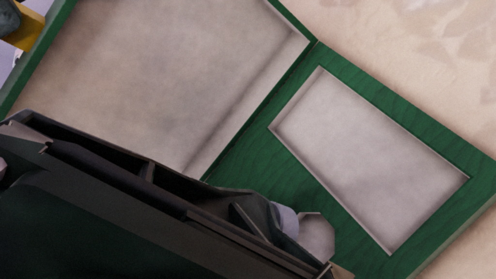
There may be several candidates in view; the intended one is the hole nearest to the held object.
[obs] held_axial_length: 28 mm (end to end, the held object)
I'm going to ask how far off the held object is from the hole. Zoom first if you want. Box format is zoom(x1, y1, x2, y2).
zoom(220, 149, 350, 279)
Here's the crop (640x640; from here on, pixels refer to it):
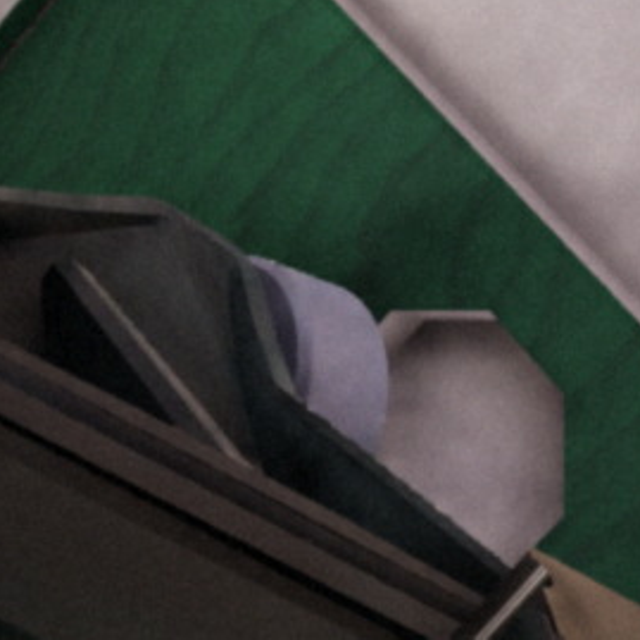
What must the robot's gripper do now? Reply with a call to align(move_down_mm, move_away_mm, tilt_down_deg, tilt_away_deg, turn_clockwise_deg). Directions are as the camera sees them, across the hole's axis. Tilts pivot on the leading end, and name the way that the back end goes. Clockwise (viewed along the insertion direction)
align(2.3, -9.2, 7, -16, 0)
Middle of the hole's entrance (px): (432, 448)
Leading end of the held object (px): (304, 407)
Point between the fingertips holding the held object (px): (58, 257)
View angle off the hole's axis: 28 deg
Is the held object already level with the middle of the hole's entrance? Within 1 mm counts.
No
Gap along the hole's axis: 11.6 mm
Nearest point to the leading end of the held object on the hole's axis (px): (378, 441)
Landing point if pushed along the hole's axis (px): (359, 415)
